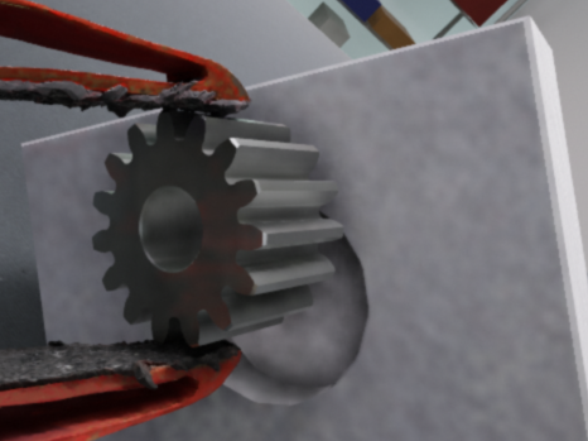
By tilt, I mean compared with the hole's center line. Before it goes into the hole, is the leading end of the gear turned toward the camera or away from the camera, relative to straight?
toward
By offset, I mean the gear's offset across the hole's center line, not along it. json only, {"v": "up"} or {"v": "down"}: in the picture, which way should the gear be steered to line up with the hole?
{"v": "down"}
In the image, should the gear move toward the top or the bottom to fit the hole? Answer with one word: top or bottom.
bottom
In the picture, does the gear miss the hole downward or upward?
It misses upward in the picture.
